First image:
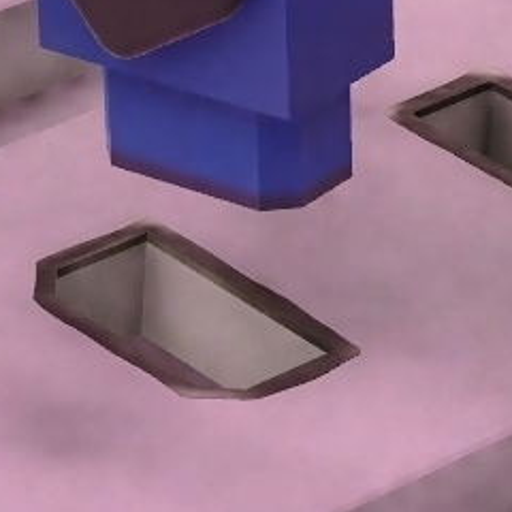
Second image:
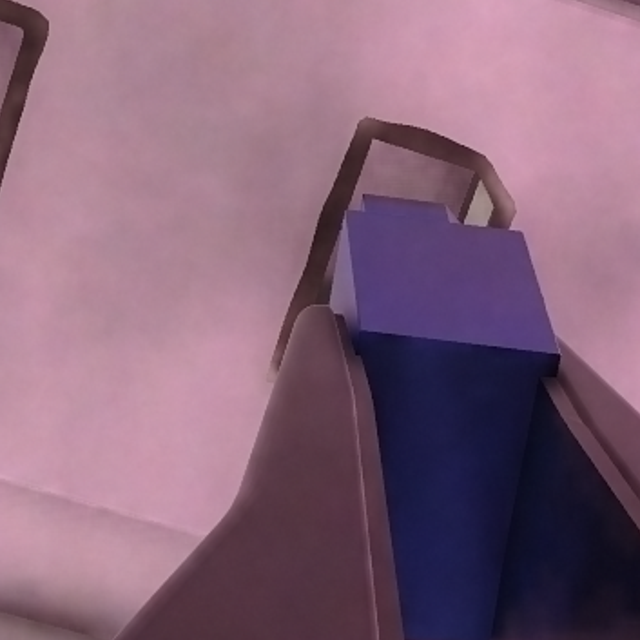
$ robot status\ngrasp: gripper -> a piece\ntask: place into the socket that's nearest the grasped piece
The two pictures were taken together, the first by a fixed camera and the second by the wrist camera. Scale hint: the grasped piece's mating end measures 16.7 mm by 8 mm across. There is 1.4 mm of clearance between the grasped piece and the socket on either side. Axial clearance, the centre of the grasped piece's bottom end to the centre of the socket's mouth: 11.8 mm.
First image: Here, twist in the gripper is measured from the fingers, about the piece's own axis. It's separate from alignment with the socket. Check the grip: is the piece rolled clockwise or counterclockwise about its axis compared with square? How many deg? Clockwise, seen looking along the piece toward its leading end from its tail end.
Clockwise, 1 degree
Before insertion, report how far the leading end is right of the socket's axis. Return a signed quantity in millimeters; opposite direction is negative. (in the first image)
1.9
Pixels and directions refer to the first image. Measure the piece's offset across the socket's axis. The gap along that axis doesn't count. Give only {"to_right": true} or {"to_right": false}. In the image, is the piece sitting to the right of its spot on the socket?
{"to_right": true}
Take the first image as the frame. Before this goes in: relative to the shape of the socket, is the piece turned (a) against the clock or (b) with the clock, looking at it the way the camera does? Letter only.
a
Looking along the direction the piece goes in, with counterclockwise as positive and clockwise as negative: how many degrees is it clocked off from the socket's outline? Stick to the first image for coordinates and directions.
11°
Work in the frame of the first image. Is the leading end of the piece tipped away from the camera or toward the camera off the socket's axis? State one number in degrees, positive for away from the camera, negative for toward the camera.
-4
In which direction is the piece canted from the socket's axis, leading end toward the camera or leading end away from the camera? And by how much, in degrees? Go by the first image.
Toward, 4 degrees
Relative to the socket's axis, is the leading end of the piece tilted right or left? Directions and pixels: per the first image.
Right
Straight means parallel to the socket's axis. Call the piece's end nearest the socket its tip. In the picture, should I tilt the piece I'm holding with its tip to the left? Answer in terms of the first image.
Yes
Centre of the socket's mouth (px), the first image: (182, 314)
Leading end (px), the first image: (219, 167)
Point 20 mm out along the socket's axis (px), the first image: (198, 62)
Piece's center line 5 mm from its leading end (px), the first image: (217, 101)
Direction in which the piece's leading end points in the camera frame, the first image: [0.02, 0.89, 0.46]
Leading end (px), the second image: (399, 306)
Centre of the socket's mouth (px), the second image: (397, 275)
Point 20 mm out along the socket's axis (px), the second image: (426, 368)
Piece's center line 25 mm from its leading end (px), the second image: (429, 487)
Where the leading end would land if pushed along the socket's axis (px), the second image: (383, 256)
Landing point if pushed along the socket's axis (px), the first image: (209, 314)
